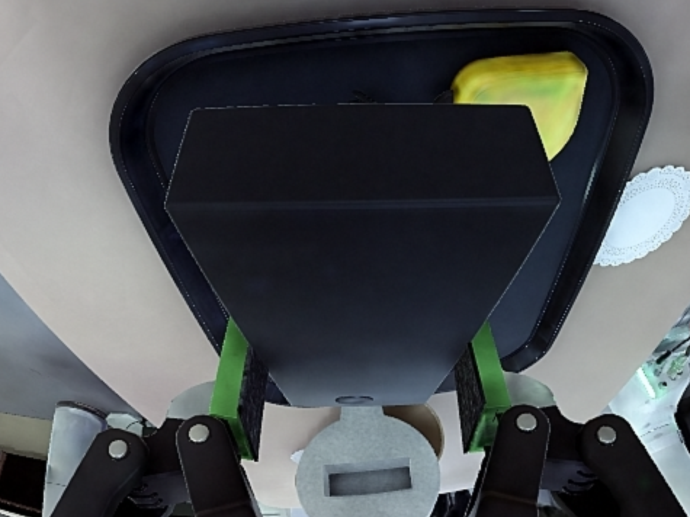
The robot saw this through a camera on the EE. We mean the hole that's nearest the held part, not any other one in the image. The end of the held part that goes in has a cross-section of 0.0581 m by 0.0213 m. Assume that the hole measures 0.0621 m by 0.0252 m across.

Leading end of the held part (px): (358, 384)
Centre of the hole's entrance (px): (367, 477)
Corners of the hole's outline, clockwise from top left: (322, 464), (409, 456), (414, 489), (324, 497)
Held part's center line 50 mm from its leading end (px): (358, 351)
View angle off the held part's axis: 13°
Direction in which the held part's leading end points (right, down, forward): [0.00, 0.61, 0.79]

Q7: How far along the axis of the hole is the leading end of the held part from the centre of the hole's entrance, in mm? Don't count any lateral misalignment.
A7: Can't tell exactly when looking along the axis: roughly 130 to 166 mm. A side view would settle it.
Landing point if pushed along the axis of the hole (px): (375, 465)
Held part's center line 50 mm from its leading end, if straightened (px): (346, 326)

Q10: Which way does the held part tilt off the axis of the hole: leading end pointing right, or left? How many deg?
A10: Left, 5°

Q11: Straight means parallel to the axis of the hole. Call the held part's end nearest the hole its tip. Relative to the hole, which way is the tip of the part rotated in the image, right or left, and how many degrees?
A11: Left, 5 degrees

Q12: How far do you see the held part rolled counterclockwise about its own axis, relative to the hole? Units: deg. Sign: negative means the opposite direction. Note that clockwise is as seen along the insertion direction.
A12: -4

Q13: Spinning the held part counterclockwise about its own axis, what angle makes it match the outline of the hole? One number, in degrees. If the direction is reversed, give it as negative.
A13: 4

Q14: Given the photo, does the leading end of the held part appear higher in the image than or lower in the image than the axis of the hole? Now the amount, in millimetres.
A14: Higher, 9.2 mm

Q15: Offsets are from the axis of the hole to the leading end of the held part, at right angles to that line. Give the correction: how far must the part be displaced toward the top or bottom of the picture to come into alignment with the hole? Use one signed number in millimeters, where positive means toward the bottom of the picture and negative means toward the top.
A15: +9.2 mm

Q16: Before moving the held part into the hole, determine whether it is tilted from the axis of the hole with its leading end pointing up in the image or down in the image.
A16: Up
